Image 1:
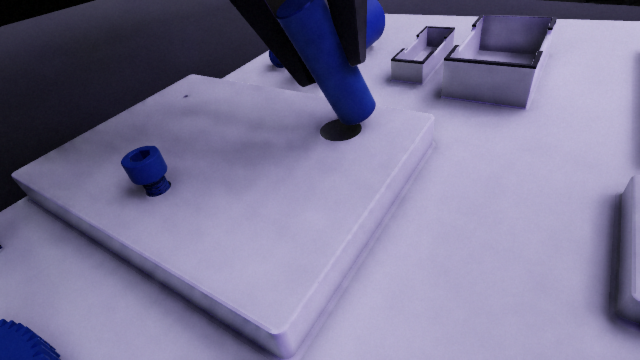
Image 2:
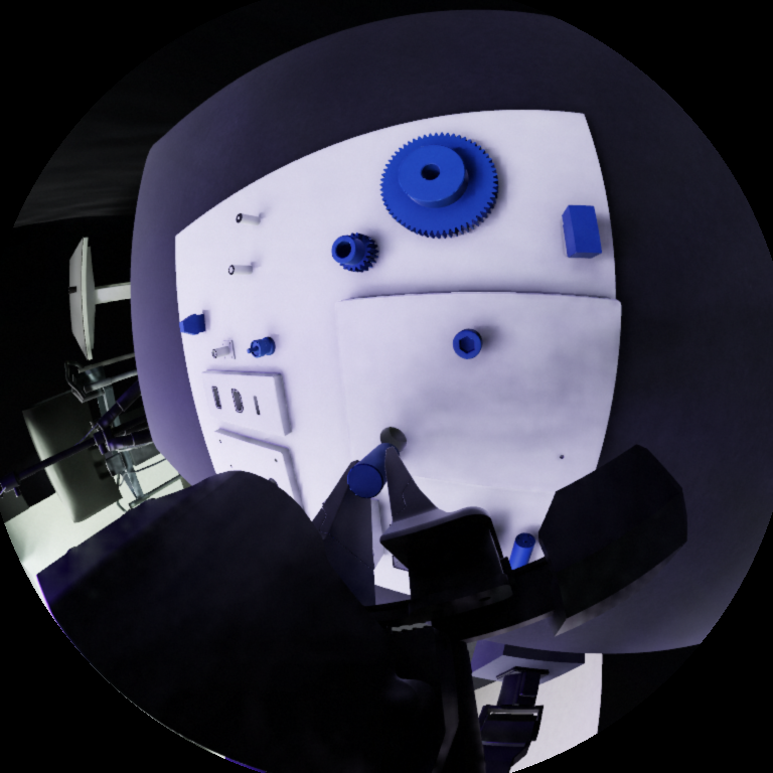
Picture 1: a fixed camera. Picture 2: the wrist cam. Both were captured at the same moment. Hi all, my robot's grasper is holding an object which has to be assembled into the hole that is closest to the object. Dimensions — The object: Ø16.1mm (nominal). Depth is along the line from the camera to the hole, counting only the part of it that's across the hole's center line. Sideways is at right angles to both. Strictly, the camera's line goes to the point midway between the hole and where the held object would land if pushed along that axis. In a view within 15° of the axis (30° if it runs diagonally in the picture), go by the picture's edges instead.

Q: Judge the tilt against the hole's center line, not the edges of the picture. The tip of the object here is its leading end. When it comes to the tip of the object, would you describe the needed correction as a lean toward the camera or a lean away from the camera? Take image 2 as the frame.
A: Toward

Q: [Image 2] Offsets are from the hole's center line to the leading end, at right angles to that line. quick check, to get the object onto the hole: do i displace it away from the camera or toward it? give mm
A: toward the camera, 9.3 mm

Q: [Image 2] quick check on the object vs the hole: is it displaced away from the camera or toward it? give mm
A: away from the camera, 9.3 mm
